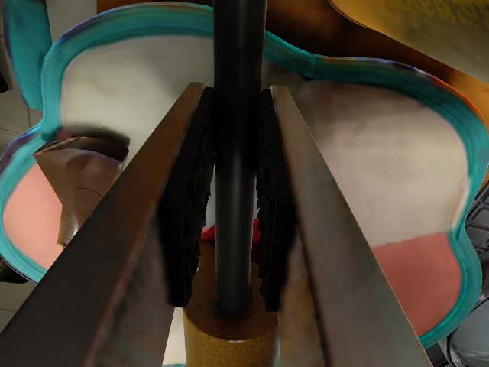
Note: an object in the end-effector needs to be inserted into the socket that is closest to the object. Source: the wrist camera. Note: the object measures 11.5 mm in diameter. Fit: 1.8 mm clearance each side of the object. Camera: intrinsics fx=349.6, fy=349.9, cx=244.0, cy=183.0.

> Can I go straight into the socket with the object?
No. Shift the object 4.6 mm away from the camera. Then push it straight in.
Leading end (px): (232, 302)
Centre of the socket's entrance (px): (234, 294)
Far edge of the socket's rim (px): (235, 279)
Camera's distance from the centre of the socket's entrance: 13.7 cm
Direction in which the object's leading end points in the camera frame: [-0.04, 0.84, 0.54]
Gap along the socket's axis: 1.1 mm
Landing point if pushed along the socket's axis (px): (232, 304)
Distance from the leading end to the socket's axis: 4.7 mm
